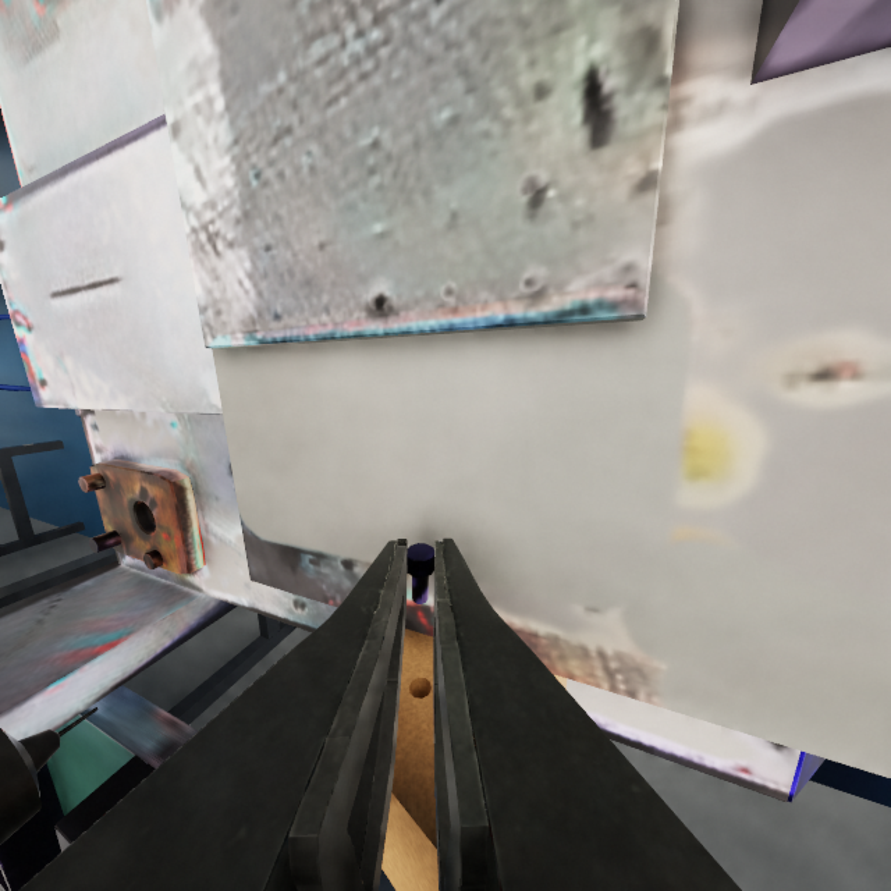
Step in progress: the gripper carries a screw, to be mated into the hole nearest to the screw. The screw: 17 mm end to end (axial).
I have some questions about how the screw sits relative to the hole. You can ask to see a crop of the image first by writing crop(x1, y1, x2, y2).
crop(330, 540, 560, 770)
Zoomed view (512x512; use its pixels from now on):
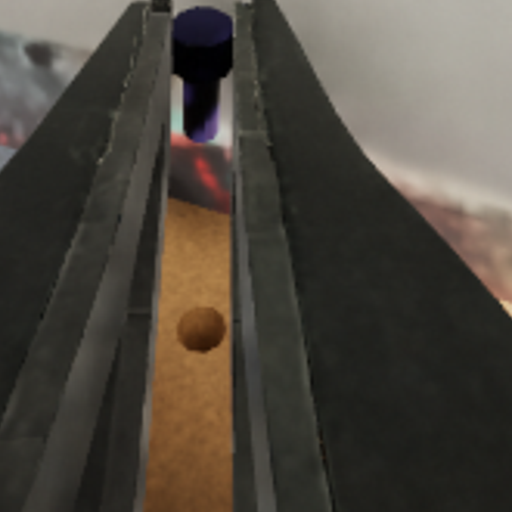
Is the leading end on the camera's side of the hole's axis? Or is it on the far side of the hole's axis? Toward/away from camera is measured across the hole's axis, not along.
far side
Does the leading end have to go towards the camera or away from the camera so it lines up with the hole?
towards
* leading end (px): (201, 132)
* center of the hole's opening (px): (201, 328)
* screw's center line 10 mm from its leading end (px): (201, 70)
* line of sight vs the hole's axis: 41°
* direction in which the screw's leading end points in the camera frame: [-0.03, 0.95, 0.30]
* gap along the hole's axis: 28 mm
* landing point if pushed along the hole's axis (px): (202, 304)
